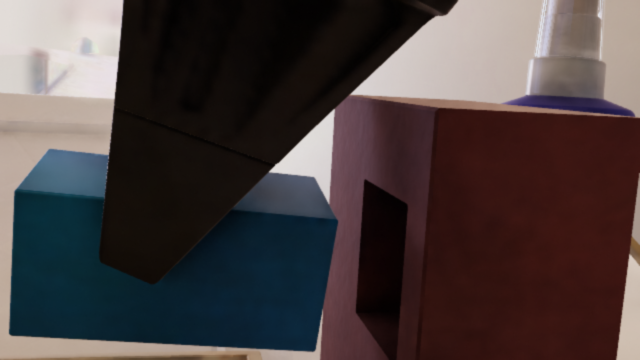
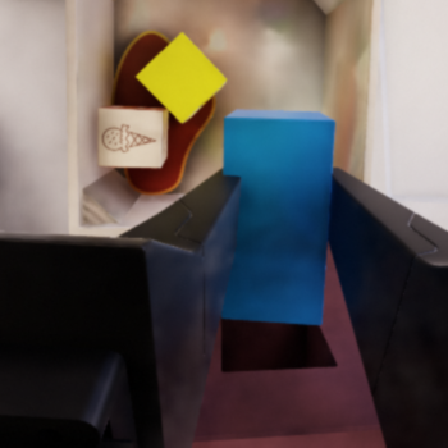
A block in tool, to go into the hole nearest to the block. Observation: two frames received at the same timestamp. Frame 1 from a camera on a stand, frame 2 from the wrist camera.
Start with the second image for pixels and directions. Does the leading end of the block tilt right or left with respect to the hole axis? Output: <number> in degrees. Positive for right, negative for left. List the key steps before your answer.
Leading end at [271, 292]
50 mm back along its center line: [277, 142]
If it were straight, that would be at [274, 141]
The difference has a component of 2.4 px right
At about 3.23 px/mm, that's 2.4 / 3.23 = 0.7 mm
Its back end leans asin(0.7 / 50) = 1° that way, so its leading end points left
Final answer: -1
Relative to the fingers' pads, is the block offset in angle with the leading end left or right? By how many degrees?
1° right
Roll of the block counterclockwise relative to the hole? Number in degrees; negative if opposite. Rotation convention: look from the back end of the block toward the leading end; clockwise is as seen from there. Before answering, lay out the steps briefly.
Across its leading end, its midline runs from [227, 289] to [315, 295]
Matched to the hole, that would run from [227, 293] to [314, 291]
So it's rolled about 9° clockwise
Final answer: -9
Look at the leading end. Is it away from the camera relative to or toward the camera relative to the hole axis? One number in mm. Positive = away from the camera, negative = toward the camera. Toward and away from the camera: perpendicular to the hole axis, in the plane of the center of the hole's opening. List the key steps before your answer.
The second image: leading end at [271, 292], hole at [271, 331]
The first image: leading end at [315, 259], hole at [378, 265]
Let g be the gap along the axis, d the offset away from the second image's camera, and s the offset to the right in the second image
s ≈ -0.4 mm
In the second image it looks 11.1 mm out along the axis: 0.83 g + 0.56 d = 11.1
In the first image it looks -1.3 mm across the axis (down is positive): 0.91 d - 0.42 s = -1.3
Solving: g = 14.5 mm, d = -1.6 mm
Final answer: -1.6
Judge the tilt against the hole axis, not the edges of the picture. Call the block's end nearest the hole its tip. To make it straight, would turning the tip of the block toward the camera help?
Yes
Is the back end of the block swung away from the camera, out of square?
No
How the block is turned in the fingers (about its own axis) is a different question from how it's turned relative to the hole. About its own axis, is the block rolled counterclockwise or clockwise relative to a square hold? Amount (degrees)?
3° clockwise
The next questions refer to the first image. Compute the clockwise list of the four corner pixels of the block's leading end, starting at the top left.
[315, 176], [339, 220], [315, 353], [296, 289]
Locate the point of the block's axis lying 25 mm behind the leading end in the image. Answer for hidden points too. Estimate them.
[199, 249]
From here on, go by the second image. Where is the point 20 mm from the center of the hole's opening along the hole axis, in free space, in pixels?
[273, 274]
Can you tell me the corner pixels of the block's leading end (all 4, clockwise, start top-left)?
[232, 266], [310, 271], [322, 326], [221, 319]
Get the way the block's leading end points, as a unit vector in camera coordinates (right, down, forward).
[-0.02, 0.99, 0.17]
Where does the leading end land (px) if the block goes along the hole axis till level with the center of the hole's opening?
[270, 334]
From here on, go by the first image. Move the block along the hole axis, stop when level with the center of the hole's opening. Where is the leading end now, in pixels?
[379, 259]
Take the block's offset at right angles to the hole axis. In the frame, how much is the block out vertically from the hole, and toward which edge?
1.3 mm, toward the top edge
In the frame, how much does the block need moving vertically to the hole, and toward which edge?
1.3 mm, toward the bottom edge
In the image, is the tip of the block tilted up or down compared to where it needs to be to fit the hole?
down
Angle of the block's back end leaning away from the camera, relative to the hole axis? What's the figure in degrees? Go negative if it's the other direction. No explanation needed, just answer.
-1
